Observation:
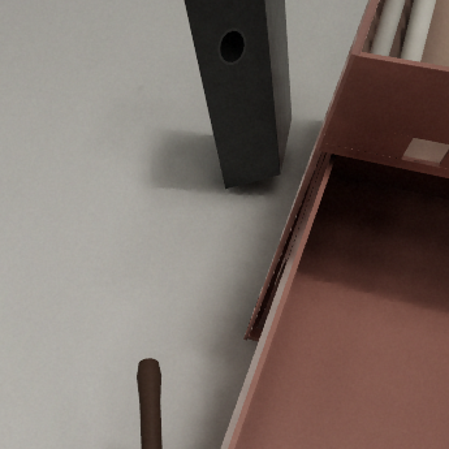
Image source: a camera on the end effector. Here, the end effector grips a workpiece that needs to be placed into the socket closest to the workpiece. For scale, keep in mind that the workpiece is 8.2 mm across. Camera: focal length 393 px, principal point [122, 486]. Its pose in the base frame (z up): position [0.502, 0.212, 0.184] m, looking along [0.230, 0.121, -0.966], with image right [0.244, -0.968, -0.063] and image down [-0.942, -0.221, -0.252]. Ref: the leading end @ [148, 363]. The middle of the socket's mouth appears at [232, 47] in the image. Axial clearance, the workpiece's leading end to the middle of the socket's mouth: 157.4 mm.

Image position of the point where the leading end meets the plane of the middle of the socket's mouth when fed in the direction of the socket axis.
[232, 42]
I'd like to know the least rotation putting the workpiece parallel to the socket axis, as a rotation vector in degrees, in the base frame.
[0, 3, -15]
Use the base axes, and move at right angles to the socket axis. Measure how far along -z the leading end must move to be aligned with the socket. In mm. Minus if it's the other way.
1.6
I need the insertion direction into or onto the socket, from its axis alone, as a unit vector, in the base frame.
[1.00, 0.00, 0.00]
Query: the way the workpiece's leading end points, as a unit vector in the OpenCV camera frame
[-0.02, -0.98, 0.21]
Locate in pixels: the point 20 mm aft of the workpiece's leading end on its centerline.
[150, 420]
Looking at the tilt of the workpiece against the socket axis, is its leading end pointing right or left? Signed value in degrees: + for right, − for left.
-15
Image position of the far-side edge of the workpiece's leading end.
[147, 368]
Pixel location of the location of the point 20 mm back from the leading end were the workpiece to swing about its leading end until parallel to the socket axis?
[134, 417]
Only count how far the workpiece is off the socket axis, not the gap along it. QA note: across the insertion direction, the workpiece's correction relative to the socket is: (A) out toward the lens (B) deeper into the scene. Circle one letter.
B
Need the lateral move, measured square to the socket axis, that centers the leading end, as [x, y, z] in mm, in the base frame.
[0.0, 0.0, -1.6]
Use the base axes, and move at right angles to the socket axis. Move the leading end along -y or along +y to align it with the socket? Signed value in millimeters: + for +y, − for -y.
0.0
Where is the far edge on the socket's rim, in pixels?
[228, 62]
